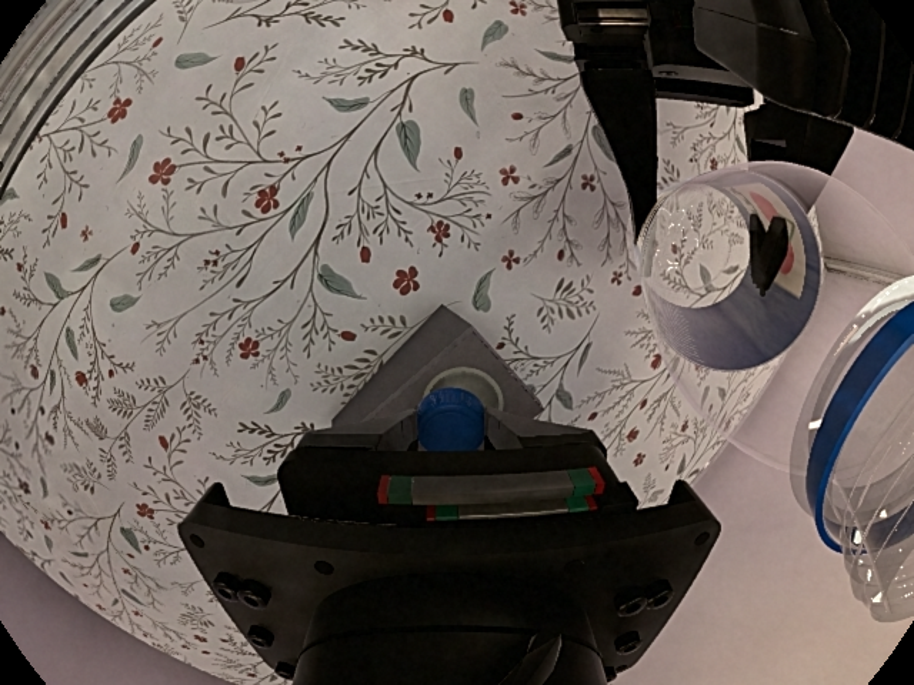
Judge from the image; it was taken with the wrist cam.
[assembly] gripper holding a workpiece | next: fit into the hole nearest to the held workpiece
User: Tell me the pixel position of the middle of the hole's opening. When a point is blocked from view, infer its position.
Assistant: [462, 405]
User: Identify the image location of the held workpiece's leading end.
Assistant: [451, 416]
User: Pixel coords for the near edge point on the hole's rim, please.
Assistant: [463, 371]
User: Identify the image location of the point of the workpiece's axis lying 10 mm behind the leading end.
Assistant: [450, 430]
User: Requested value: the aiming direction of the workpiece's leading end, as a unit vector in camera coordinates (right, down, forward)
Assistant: [0.00, -0.42, 0.91]
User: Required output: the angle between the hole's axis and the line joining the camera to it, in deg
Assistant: 26°
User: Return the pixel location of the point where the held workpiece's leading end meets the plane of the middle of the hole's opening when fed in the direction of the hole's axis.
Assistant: [451, 401]
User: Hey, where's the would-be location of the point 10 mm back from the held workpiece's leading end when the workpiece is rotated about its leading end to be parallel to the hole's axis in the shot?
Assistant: [450, 427]
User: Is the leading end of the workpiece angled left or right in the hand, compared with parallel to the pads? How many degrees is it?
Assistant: Right, 1°
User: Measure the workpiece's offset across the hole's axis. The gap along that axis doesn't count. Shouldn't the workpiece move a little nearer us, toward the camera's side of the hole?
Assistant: No
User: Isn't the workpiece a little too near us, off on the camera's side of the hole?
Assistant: Yes
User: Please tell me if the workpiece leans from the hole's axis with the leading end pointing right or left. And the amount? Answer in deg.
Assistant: Left, 1°
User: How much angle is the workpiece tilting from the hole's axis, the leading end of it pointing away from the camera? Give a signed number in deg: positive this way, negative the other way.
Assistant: -9
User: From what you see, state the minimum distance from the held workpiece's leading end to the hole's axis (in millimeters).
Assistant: 5.7 mm
